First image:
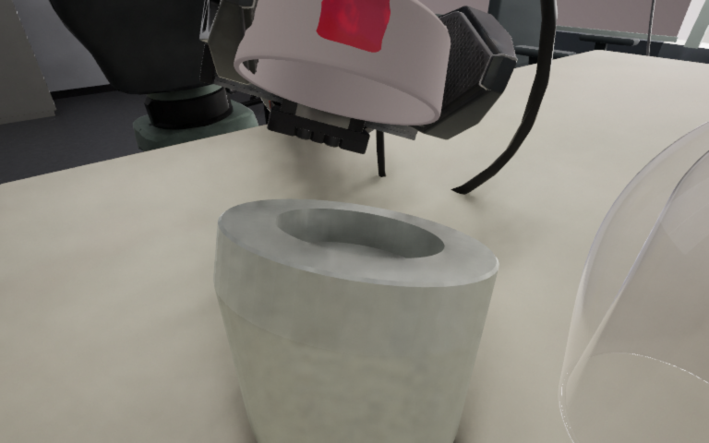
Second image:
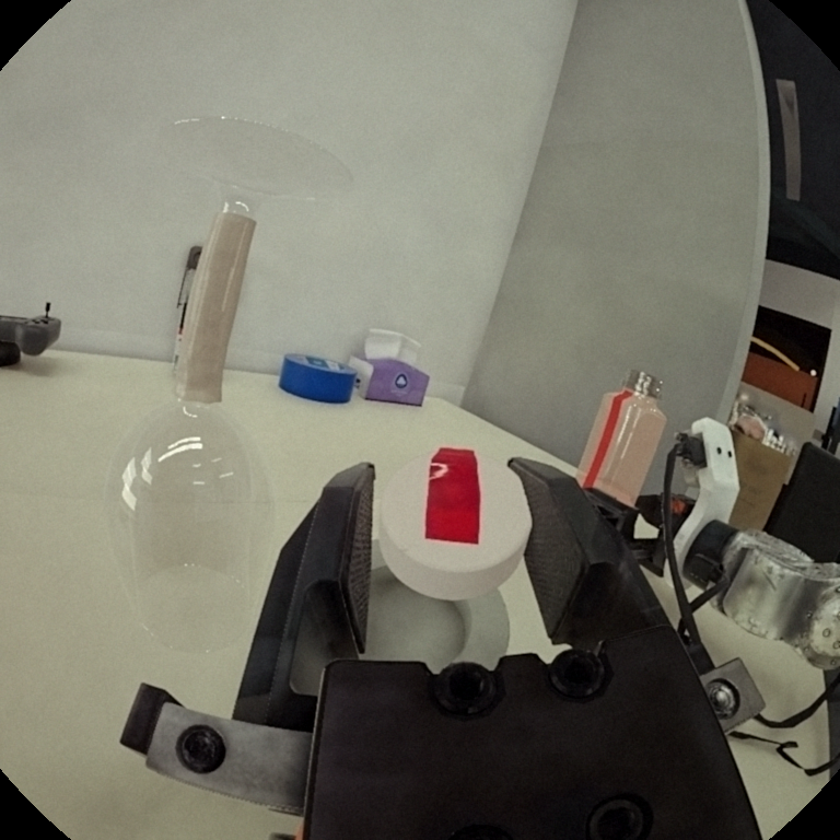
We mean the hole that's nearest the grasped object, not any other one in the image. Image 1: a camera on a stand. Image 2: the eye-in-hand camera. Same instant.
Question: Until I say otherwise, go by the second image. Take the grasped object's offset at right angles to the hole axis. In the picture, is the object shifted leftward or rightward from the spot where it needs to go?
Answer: It's shifted rightward.
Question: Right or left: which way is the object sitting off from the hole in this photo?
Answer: right
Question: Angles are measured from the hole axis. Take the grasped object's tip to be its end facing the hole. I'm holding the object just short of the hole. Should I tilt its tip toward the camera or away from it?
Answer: Toward the camera.
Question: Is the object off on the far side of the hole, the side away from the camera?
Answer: Yes
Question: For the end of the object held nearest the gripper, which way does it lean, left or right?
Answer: left
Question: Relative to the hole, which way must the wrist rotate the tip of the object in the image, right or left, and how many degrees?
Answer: Left, 4 degrees
